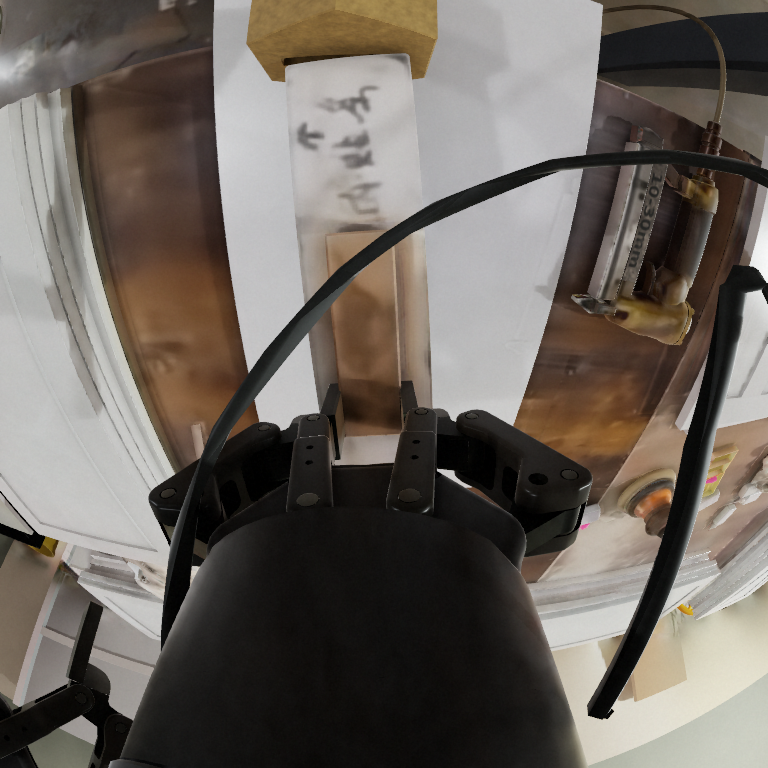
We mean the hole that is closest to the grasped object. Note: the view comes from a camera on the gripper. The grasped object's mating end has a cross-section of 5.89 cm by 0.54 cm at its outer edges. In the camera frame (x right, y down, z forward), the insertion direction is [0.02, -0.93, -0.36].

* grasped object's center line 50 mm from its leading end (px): [353, 151]
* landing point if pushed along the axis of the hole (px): [347, 51]
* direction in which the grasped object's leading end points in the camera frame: [-0.06, -0.93, -0.36]
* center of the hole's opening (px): [343, 58]
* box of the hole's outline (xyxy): [279, 55, 408, 65]
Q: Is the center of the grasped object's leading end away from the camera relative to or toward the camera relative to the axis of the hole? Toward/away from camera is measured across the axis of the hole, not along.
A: toward
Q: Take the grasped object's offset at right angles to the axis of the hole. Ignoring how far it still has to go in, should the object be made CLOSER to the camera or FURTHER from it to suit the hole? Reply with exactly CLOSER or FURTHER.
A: FURTHER
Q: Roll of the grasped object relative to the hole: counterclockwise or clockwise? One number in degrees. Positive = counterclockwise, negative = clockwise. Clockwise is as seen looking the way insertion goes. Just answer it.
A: 1
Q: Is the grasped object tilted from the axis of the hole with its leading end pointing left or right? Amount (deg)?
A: left, 5°
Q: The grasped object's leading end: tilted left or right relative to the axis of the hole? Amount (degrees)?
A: left, 5°
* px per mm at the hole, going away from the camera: 0.8
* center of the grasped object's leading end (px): [347, 58]
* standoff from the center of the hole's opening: 5 mm
